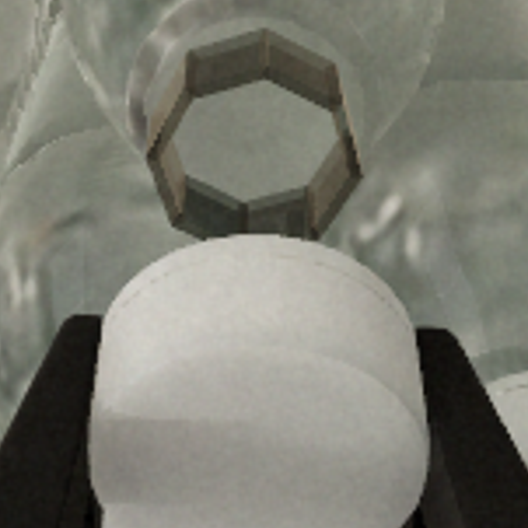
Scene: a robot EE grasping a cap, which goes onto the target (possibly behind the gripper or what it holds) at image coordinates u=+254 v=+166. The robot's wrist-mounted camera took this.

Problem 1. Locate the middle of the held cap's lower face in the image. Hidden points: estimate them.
(255, 359)

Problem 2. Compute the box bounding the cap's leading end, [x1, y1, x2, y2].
[97, 231, 415, 467]

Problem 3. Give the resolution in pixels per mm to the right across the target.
9.4

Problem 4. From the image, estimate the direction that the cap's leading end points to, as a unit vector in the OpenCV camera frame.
[0.06, -0.62, 0.78]

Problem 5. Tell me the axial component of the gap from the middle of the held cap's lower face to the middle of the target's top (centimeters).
2.71 cm

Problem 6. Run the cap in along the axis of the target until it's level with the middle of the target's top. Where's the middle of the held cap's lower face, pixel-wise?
(253, 209)

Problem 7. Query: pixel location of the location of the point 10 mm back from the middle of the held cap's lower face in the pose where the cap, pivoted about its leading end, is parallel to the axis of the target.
(256, 431)

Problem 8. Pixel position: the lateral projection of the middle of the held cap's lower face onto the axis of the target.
(256, 311)

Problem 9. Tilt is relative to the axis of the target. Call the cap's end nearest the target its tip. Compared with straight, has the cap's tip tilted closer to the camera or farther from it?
Closer to the camera.

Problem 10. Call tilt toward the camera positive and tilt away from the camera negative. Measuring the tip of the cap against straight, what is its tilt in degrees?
+5°

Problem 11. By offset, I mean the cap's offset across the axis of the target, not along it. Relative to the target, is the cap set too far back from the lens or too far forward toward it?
Too far back from the lens, 5.3 mm.

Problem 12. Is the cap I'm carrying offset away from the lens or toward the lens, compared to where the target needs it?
It's offset away from the lens.
